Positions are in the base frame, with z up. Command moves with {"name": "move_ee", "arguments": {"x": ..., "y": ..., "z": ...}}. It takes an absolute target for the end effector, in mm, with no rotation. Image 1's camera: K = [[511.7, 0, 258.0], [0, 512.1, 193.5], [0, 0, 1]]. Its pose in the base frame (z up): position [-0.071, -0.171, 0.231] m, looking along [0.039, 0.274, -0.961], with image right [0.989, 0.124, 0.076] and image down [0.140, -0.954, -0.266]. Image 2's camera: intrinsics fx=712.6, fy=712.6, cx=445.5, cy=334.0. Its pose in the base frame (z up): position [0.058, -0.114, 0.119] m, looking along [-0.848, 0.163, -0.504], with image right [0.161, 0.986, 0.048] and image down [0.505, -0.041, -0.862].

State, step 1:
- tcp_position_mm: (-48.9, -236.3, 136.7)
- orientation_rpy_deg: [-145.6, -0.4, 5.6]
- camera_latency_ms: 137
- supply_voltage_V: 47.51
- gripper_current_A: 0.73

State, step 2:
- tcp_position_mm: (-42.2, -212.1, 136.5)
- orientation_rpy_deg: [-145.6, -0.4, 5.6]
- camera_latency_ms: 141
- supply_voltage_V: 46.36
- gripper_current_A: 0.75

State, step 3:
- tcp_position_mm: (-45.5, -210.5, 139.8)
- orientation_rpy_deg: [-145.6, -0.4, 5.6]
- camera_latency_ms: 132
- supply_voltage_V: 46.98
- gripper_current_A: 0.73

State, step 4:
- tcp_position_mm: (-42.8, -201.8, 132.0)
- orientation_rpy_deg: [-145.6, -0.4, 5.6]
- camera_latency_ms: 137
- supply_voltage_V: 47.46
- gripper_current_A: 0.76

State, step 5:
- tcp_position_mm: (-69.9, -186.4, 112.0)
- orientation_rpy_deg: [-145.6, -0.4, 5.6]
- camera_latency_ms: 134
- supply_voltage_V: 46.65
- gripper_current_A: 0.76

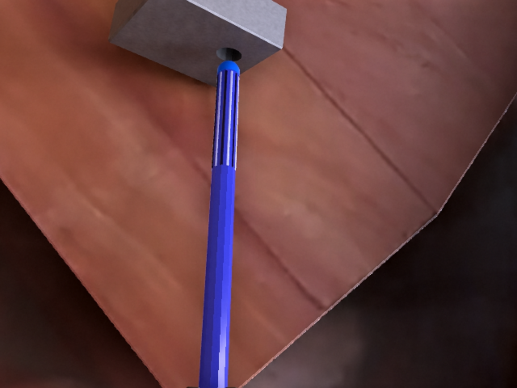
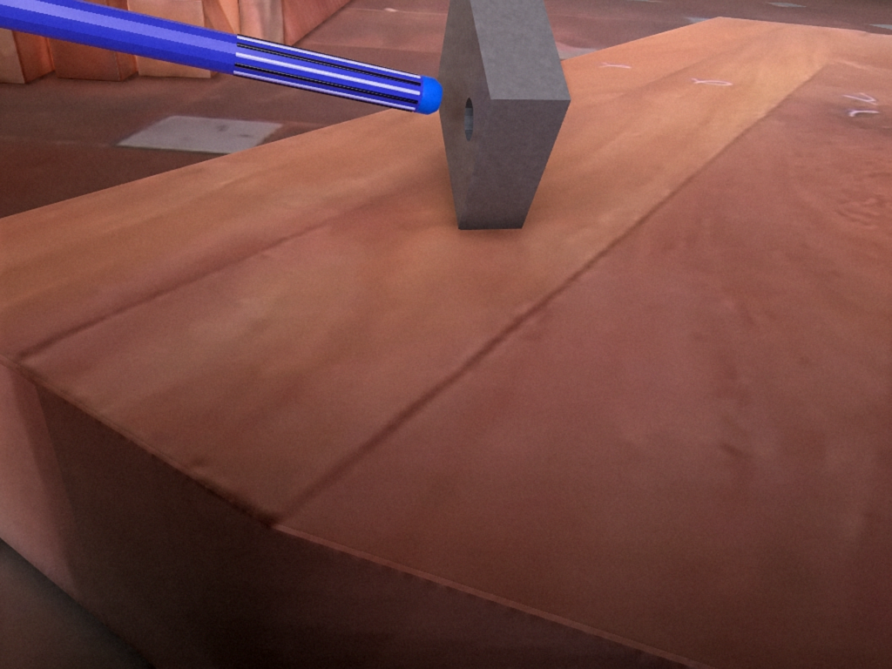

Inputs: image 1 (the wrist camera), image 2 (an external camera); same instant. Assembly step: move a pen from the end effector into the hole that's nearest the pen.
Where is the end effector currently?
(-69.9, -186.4, 112.0)
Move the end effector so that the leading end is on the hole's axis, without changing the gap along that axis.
{"name": "move_ee", "arguments": {"x": -70.5, "y": -186.4, "z": 107.8}}
